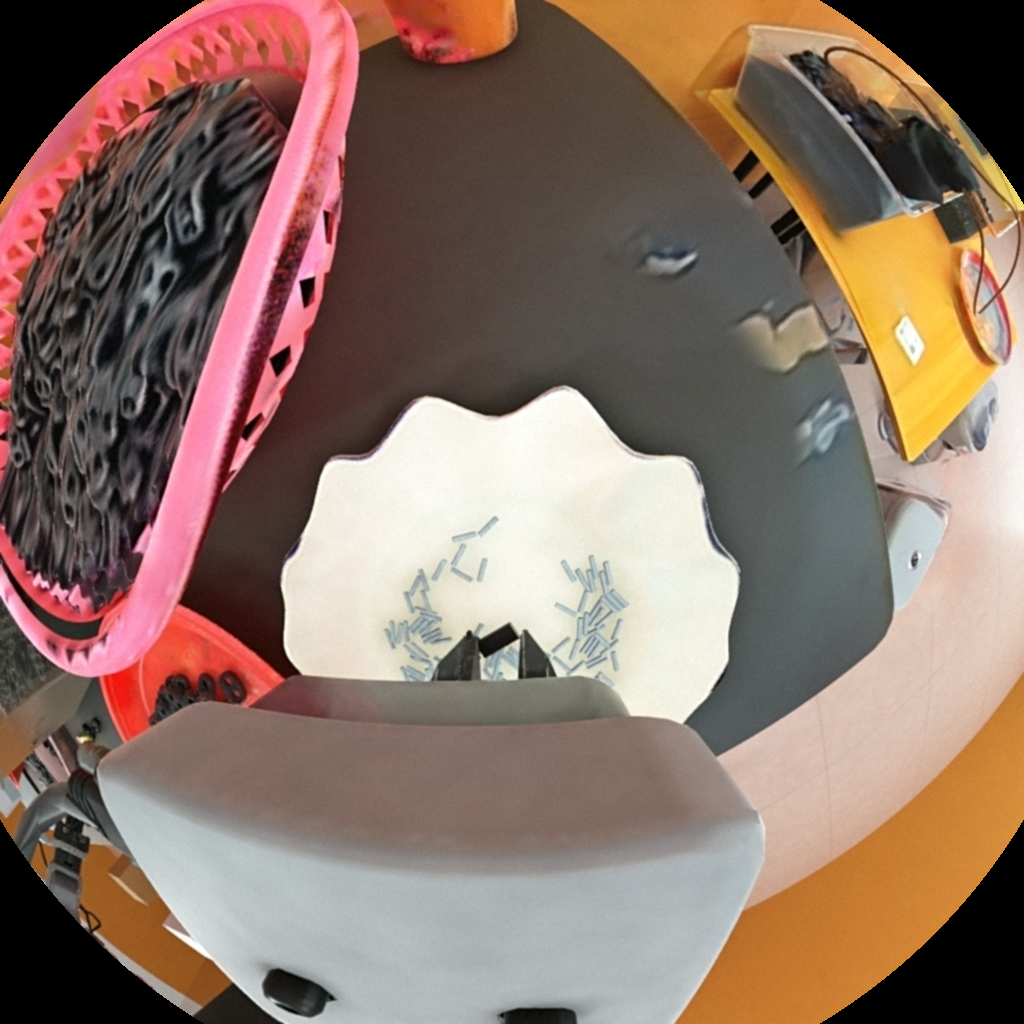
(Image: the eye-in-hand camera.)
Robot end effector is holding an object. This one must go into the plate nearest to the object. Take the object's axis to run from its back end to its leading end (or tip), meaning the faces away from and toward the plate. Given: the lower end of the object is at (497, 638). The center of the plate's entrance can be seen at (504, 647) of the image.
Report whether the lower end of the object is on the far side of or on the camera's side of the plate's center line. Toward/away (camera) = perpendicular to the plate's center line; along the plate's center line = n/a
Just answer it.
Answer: camera's side
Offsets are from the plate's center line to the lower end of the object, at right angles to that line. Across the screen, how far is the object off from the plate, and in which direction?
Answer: 2.9 mm to the left
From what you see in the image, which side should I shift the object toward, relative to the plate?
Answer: The right
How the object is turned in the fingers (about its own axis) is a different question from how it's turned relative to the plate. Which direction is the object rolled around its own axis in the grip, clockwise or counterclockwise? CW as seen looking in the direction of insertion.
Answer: counterclockwise
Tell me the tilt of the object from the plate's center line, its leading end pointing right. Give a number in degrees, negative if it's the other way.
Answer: 0
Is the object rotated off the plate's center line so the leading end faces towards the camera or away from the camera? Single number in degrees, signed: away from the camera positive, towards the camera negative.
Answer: 7
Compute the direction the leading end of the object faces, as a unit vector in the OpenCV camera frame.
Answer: [0.02, -0.05, 1.00]
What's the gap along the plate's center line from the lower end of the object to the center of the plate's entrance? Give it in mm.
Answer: 13.0 mm
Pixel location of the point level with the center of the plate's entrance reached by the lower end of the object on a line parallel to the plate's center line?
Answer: (500, 622)
